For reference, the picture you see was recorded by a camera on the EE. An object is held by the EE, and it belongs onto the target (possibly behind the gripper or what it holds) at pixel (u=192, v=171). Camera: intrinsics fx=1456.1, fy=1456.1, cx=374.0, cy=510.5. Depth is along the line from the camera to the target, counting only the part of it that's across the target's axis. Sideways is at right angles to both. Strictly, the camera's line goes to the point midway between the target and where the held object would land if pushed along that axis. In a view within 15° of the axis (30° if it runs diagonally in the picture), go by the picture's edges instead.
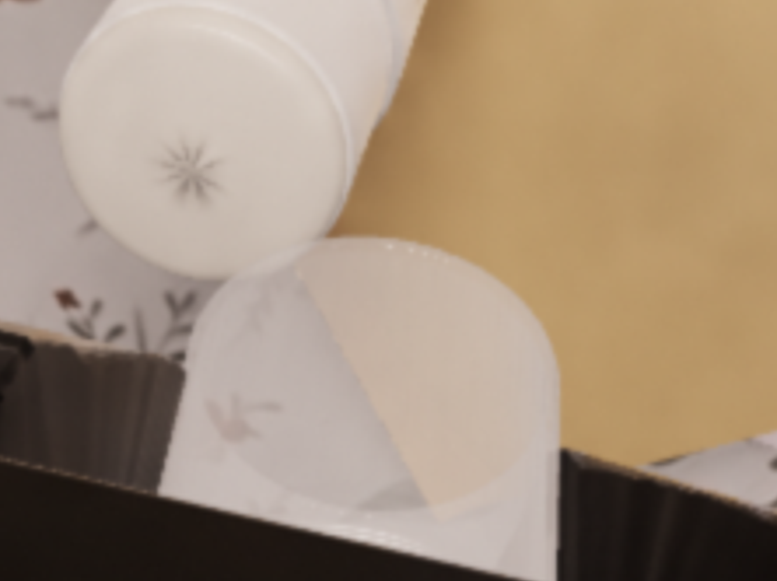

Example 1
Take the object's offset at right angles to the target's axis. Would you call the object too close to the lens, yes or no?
No
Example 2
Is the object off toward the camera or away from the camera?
away from the camera
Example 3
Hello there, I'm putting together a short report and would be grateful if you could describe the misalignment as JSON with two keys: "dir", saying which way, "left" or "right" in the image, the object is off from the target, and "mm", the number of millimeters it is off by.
{"dir": "right", "mm": 17.7}
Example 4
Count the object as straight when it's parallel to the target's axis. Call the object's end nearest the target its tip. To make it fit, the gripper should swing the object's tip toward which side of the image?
Right
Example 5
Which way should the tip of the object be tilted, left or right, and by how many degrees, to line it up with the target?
Right, 6 degrees
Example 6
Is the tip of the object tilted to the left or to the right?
The tip is tilted to the left.
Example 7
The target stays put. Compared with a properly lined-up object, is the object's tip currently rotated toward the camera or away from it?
The tip is rotated 4° toward the camera.
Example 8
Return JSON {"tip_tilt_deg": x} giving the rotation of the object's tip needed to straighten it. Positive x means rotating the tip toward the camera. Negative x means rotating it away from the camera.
{"tip_tilt_deg": -4}
